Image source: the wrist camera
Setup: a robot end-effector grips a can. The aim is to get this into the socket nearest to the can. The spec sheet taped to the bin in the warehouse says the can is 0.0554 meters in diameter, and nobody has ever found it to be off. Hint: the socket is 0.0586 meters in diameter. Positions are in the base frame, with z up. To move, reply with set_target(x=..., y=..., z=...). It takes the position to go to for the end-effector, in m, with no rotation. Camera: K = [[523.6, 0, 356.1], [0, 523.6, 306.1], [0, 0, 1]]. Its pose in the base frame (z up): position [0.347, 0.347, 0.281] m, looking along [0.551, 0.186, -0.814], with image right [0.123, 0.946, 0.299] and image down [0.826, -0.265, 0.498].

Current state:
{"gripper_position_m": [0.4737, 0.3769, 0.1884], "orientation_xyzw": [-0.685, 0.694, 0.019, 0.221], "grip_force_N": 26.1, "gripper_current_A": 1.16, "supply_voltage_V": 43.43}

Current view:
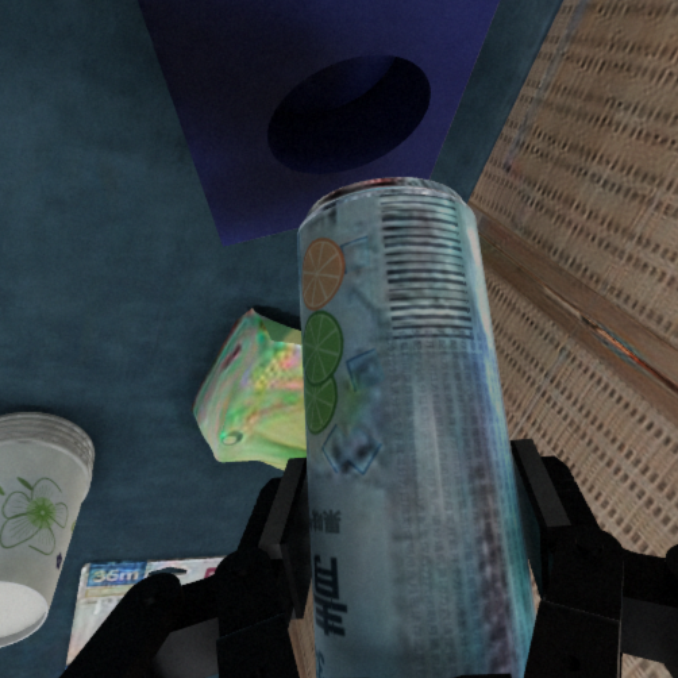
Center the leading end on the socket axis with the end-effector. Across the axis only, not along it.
set_target(x=0.4768, y=0.3789, z=0.1859)

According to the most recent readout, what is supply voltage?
43.43 V
